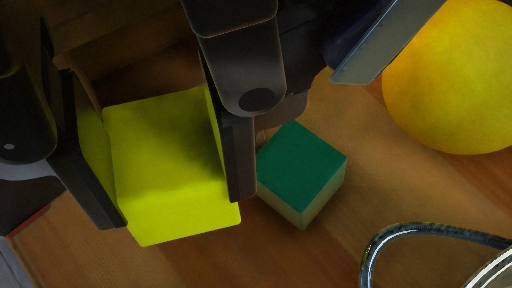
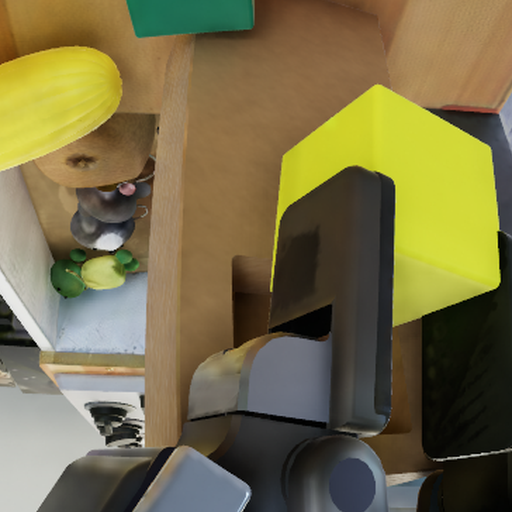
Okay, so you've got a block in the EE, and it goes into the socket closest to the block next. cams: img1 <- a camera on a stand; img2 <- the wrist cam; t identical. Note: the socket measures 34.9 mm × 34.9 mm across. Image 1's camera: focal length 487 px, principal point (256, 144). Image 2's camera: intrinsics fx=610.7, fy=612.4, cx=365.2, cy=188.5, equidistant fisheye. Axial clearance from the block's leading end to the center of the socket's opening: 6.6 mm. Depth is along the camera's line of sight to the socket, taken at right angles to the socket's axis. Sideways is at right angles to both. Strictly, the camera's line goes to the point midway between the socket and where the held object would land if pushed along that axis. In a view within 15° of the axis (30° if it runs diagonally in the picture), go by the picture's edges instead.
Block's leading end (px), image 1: (167, 125)
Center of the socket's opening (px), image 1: (146, 68)
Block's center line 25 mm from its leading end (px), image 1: (180, 202)
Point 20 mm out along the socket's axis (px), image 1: (174, 129)
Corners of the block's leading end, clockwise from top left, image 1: (100, 106), (210, 82), (222, 140), (130, 161)
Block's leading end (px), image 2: (337, 243)
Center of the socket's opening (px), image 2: (322, 346)
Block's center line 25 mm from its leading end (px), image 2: (426, 195)
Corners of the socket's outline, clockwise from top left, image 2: (231, 254), (389, 272), (412, 433), (237, 436)
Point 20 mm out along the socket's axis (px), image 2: (370, 308)
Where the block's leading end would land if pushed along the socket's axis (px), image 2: (323, 257)
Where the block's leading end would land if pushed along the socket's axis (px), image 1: (159, 107)

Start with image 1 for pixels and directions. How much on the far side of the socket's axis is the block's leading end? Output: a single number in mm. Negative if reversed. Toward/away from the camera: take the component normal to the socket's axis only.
+19

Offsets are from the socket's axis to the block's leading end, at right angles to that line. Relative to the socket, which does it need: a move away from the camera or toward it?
toward

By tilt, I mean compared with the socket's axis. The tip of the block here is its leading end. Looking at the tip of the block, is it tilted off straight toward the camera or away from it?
Away

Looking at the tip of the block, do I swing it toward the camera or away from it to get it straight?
Toward

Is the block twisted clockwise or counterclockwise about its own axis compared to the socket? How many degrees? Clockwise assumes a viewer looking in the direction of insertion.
Clockwise, 5°

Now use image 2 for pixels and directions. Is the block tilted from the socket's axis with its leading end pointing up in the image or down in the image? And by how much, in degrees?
Up, 13°

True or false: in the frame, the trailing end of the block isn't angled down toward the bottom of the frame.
False
